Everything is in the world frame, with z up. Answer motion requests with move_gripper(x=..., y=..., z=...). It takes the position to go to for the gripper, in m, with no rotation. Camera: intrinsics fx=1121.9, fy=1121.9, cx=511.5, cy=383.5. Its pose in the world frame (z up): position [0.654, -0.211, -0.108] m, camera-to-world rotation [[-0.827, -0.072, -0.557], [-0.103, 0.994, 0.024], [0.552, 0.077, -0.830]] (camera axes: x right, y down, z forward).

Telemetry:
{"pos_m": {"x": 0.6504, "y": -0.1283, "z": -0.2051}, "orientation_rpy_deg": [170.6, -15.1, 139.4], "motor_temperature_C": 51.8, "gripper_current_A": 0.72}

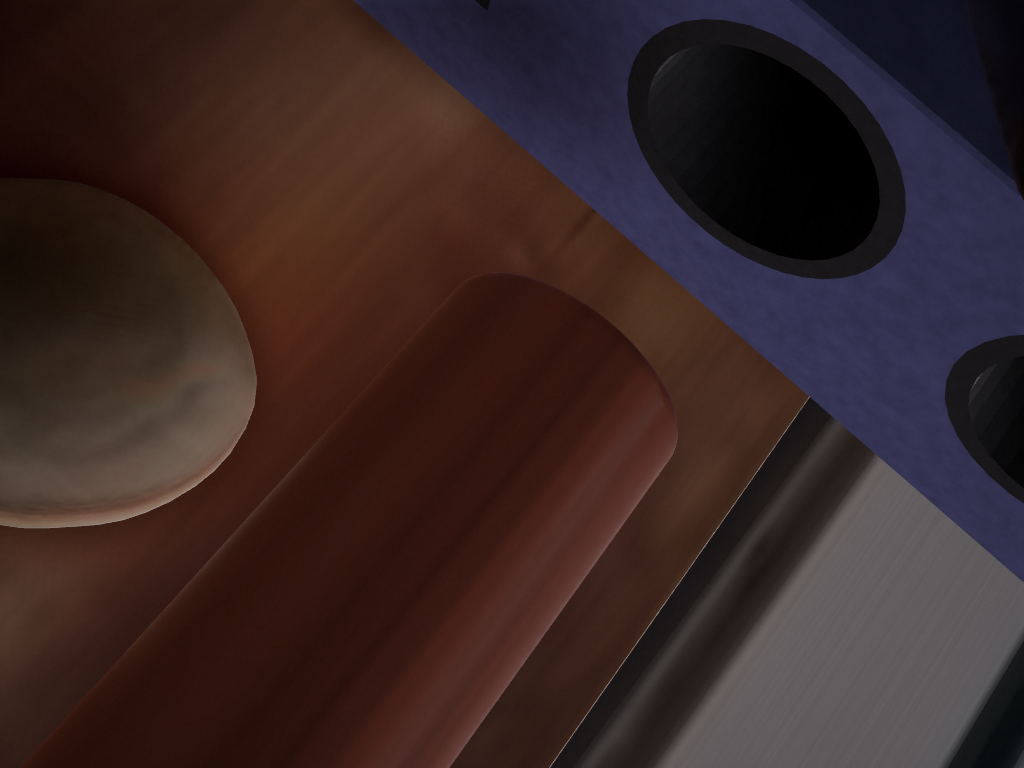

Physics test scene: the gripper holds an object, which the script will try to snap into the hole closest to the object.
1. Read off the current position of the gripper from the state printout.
{"x": 0.6504, "y": -0.1283, "z": -0.2051}
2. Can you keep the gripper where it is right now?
move_gripper(x=0.6504, y=-0.1283, z=-0.2051)
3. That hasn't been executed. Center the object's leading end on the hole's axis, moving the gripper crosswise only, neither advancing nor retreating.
move_gripper(x=0.6525, y=-0.1301, z=-0.1991)
